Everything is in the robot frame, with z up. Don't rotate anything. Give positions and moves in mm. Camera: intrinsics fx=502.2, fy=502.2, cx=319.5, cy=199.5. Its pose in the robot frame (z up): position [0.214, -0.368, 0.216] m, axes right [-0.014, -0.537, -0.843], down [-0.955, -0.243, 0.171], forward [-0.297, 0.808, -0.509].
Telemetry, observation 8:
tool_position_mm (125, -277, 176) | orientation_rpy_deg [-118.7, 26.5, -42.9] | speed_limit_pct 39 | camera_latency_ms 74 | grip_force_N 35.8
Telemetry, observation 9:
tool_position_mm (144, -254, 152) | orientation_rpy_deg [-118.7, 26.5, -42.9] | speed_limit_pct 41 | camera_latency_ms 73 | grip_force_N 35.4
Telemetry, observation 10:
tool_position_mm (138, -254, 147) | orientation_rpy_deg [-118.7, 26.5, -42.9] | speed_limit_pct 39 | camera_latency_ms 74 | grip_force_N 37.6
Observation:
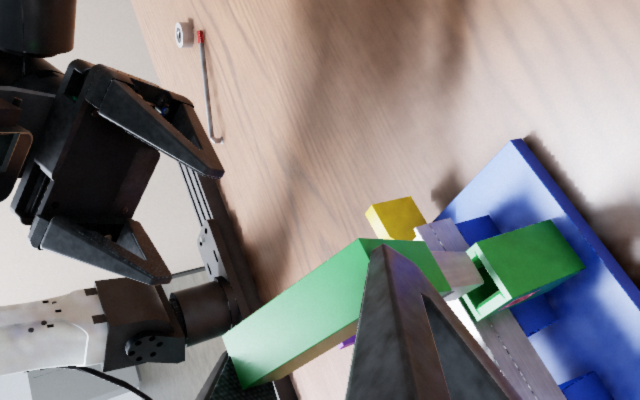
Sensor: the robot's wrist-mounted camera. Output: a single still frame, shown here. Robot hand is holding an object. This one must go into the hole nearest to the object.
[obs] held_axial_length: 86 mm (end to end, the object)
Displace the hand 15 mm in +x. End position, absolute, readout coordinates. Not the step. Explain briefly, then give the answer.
Now at (138, -254, 147)
Move by (15, 0, 0)
x: 138 + 15 = 153
y: -254 + 0 = -254
z: 147 + 0 = 147
Answer: (153, -254, 147)
